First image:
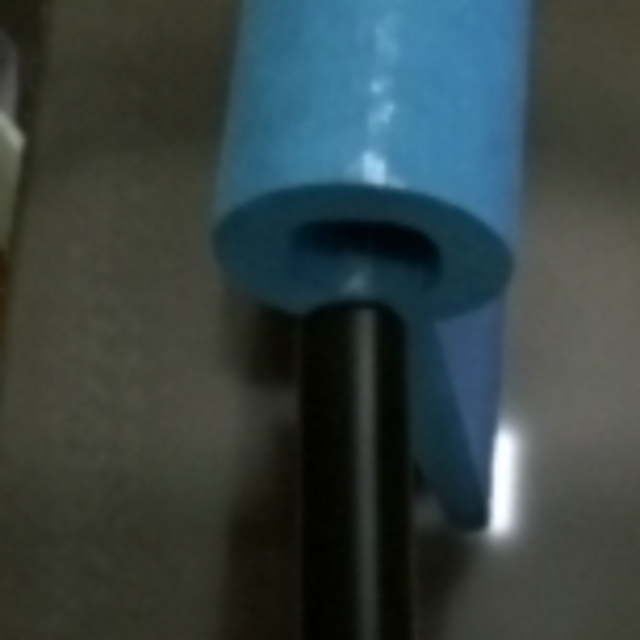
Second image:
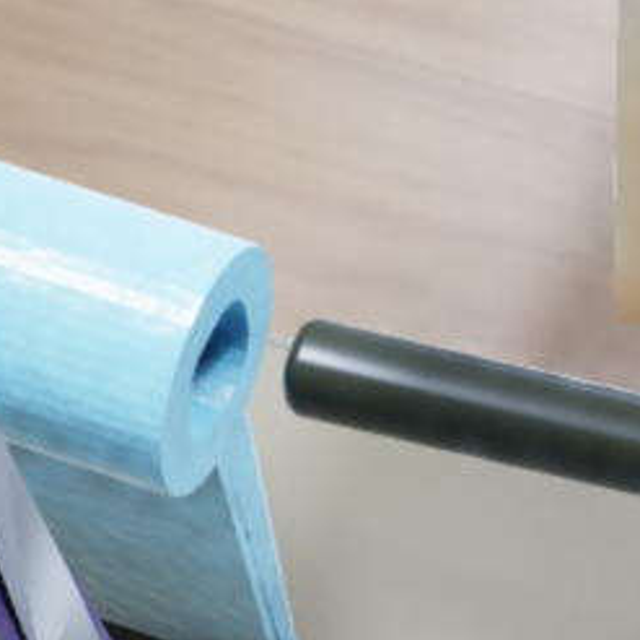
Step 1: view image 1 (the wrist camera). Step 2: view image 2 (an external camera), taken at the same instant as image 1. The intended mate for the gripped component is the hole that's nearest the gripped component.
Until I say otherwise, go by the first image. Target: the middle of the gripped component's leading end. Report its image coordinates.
x=352, y=316

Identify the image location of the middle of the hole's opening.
x=362, y=259

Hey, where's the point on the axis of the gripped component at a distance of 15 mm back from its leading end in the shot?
x=356, y=513

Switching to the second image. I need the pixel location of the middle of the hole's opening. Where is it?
x=218, y=371

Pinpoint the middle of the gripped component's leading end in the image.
x=291, y=363

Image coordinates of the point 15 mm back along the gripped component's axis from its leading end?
x=461, y=403

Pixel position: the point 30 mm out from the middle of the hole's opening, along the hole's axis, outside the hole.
x=541, y=478

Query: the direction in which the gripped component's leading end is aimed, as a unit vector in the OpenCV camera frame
[-0.97, -0.22, 0.14]

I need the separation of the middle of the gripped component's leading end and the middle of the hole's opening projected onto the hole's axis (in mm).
7

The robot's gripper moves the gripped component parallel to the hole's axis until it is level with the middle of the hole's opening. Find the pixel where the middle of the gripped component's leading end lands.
x=215, y=338

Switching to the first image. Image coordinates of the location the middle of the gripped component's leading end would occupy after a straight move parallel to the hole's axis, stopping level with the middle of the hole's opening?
x=360, y=230

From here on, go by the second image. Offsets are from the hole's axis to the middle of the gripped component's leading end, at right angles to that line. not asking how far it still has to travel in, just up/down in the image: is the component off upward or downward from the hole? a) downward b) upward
b

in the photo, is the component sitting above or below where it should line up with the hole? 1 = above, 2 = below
1

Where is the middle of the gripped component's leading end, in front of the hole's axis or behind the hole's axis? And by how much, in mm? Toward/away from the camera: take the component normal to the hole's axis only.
4 mm in front

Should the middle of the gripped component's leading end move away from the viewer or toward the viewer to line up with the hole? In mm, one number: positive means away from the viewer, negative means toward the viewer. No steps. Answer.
4

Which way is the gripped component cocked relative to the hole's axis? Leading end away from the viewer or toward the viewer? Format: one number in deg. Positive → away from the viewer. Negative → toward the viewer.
-3

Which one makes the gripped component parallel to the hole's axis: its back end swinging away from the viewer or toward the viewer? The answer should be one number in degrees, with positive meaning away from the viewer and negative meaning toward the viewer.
-3

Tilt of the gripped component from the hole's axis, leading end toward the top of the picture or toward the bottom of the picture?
Down

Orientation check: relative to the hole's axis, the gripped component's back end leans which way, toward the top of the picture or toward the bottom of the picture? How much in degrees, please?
5 degrees up
